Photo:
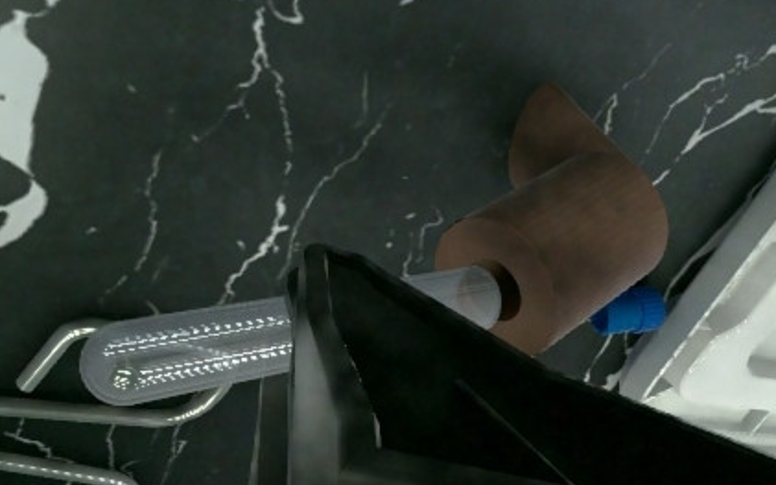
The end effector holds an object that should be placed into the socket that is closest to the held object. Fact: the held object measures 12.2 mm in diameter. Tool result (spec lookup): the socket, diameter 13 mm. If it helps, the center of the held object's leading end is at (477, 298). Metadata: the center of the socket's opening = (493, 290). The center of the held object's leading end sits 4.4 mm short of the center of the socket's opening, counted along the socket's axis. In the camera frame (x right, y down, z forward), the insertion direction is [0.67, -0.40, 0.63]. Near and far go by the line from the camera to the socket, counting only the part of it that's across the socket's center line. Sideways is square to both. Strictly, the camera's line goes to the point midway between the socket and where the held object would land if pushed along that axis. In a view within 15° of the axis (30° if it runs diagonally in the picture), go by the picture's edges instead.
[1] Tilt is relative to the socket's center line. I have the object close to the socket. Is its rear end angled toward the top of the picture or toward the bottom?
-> Top
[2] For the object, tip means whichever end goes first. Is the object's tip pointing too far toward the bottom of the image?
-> Yes
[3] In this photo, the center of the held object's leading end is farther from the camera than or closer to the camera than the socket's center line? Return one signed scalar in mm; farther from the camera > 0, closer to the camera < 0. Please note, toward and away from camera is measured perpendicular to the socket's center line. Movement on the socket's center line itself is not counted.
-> 0
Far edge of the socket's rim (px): (473, 302)
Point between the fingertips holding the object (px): (378, 321)
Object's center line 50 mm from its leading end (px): (251, 339)
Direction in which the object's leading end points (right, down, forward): [0.75, -0.13, 0.65]
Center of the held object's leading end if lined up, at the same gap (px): (478, 299)
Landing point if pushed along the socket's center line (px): (491, 289)
